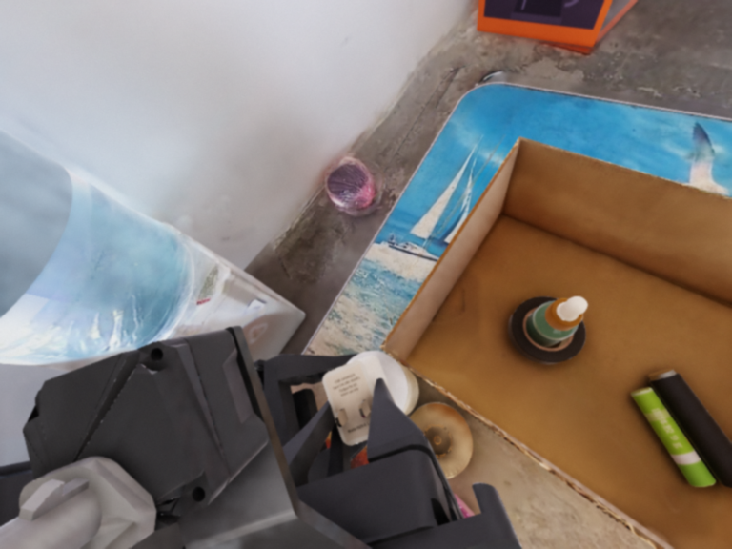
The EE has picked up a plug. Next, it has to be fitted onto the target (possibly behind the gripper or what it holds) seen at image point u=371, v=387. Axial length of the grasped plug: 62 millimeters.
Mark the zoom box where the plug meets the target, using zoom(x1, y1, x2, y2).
zoom(320, 310, 450, 440)
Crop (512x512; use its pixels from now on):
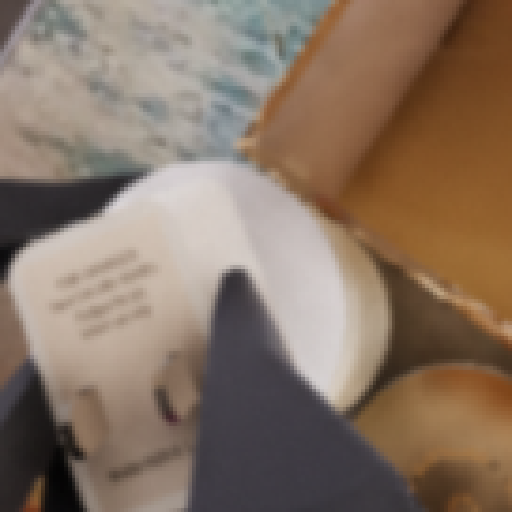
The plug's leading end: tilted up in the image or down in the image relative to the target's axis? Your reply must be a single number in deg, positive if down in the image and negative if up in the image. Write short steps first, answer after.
Leading end at (196, 305)
50 mm back along its center line: (127, 365)
If it were straight, that would be at (113, 293)
The difference has a component of 72.2 px down in the image
At about 7.96 px/mm, that's 72.2 / 7.96 = 9.1 mm
Its tail end leans asin(9.1 / 50) = 10° that way, so its leading end points up in the image
So: -10
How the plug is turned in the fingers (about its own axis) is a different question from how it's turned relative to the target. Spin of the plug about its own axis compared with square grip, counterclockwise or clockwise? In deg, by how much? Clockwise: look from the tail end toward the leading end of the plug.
2 deg counterclockwise
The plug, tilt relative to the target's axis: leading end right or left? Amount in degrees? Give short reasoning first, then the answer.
Leading end at (196, 305)
50 mm back along its center line: (127, 365)
If it were straight, that would be at (113, 293)
The difference has a component of 13.7 px right
At about 7.17 px/mm, that's 13.7 / 7.17 = 1.9 mm
Its tail end leans asin(1.9 / 50) = 2° that way, so its leading end points left
So: 2 deg left
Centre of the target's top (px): (201, 305)
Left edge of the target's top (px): (64, 306)
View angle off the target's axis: 13 deg
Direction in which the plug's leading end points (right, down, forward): [0.20, 0.19, 0.96]
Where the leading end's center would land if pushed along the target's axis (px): (202, 306)
